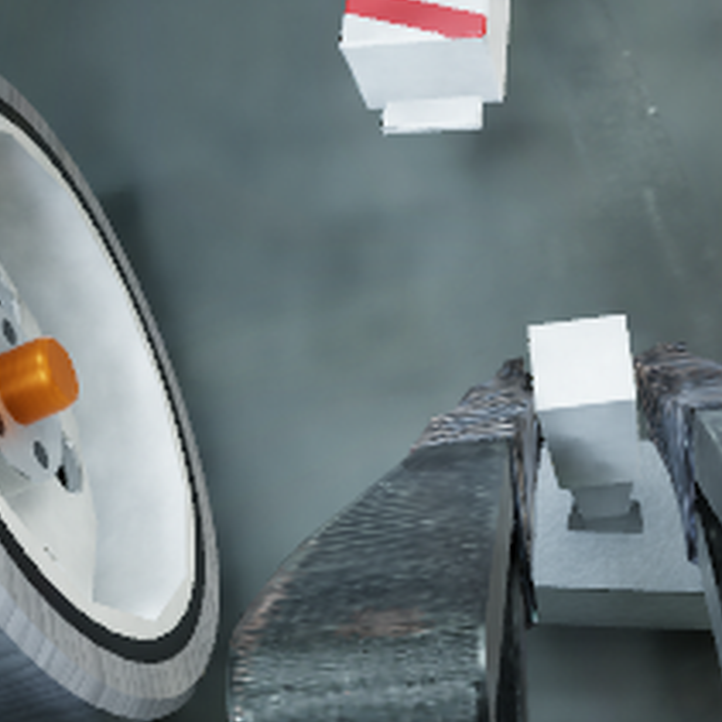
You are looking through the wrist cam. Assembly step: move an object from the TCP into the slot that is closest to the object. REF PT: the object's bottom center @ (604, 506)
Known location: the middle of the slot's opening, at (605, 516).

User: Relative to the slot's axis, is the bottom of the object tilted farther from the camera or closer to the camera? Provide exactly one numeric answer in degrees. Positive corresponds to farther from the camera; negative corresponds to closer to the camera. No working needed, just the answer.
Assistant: 0
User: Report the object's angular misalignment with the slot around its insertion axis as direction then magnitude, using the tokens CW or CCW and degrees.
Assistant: CCW 10
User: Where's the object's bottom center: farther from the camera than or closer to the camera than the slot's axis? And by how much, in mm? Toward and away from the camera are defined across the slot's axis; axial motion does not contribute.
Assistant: Closer, 2 mm
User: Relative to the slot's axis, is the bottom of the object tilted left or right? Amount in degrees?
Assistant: Left, 1°
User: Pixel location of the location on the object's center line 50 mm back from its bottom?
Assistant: (588, 407)
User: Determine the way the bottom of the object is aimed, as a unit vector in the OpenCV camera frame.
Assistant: [0.08, 0.45, 0.89]
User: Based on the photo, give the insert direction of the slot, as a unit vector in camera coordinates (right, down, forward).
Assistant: [0.11, 0.44, 0.89]
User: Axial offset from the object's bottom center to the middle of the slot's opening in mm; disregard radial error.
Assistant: 13 mm
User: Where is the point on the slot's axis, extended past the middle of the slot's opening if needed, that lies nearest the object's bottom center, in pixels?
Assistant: (600, 497)
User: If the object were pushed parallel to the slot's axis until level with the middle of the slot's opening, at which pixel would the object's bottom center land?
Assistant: (609, 524)
